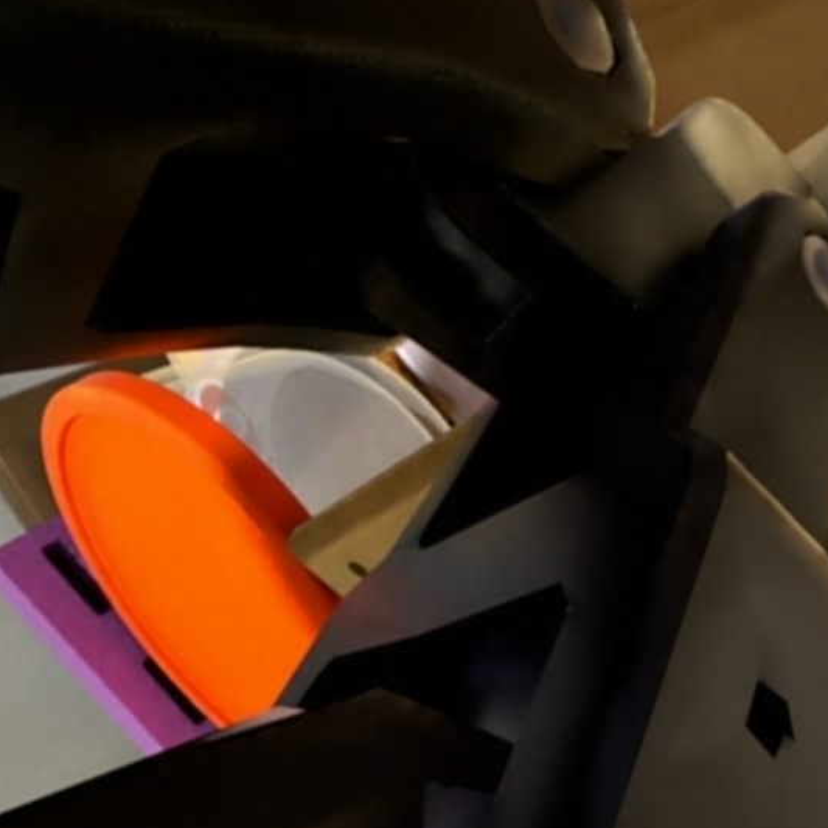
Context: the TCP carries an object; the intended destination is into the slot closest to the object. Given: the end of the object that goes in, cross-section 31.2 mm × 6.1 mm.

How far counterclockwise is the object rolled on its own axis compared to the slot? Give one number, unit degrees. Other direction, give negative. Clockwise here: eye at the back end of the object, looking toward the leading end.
12
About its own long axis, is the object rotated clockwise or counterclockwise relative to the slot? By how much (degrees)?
12 deg counterclockwise
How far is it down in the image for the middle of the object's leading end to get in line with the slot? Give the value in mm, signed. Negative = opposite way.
-0.3
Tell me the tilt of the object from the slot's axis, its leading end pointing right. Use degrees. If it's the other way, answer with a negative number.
-2
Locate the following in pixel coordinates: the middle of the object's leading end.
(335, 577)
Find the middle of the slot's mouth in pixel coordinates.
(178, 687)
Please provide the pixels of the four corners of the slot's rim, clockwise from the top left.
(139, 663), (160, 648), (216, 711), (196, 727)
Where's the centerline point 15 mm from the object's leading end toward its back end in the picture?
(359, 564)
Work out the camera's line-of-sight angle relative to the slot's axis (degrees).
15
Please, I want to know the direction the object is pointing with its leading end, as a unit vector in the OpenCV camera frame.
[-0.63, 0.27, 0.73]
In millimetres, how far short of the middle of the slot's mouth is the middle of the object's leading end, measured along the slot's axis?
Unclear when looking along the axis: about 153 to 191 mm. A side view would help.
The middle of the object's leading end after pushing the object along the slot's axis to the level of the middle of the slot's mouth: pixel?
(178, 688)
